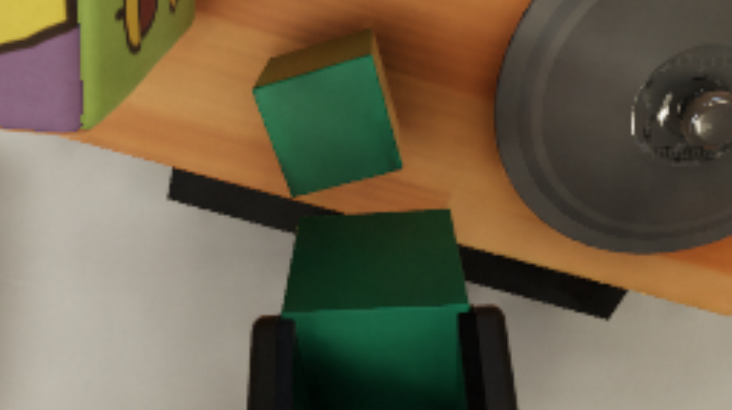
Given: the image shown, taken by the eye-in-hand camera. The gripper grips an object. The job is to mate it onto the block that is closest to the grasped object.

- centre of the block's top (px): x=329, y=130
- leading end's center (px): x=378, y=272
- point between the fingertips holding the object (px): x=378, y=332
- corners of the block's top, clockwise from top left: x=249, y=89, x=372, y=53, x=404, y=170, x=291, y=199
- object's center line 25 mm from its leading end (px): x=379, y=357
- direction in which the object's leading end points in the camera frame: [0.04, -0.55, 0.83]
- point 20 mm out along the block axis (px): x=323, y=163
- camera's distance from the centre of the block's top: 15.6 cm
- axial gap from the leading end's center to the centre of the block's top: 35 mm
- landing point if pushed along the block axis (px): x=378, y=197
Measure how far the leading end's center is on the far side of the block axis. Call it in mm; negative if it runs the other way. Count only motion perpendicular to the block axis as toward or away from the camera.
17
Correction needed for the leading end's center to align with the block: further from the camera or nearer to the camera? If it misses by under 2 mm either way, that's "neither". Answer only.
nearer
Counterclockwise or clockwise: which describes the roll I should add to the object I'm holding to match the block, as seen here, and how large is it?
Counterclockwise, 12°.
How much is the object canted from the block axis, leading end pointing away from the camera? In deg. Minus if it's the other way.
-3
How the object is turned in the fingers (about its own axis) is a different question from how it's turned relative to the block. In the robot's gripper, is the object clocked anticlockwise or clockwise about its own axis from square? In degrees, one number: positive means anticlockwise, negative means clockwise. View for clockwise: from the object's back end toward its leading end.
0
